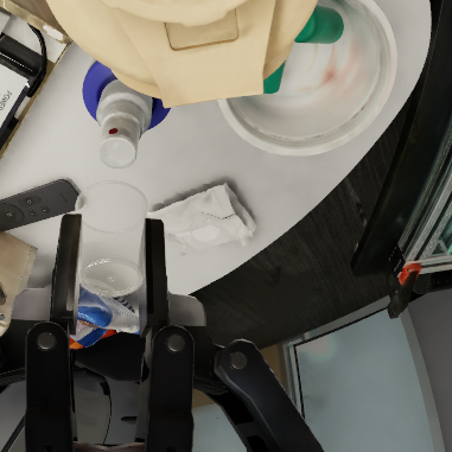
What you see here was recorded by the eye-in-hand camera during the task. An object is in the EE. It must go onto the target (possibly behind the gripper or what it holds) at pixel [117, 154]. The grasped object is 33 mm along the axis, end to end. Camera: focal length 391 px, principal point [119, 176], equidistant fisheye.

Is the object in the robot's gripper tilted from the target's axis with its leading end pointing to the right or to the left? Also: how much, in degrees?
6° left
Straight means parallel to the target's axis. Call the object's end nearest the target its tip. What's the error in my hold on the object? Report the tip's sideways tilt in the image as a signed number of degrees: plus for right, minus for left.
-6°
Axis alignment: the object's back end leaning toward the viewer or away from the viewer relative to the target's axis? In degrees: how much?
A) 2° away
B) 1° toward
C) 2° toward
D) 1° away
C
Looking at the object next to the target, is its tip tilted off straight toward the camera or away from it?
Its tip is tilted off away from the camera.
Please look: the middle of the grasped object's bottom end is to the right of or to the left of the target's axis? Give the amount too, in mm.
1.6 mm right
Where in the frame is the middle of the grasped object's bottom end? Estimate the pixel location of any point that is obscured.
[111, 207]
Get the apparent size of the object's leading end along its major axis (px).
73
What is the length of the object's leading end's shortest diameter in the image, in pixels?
52
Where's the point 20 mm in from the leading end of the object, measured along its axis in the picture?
[111, 248]
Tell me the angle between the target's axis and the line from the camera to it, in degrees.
38
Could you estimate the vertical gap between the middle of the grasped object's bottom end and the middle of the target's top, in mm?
32.9
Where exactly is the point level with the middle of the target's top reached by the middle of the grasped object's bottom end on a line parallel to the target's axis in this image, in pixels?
[120, 154]
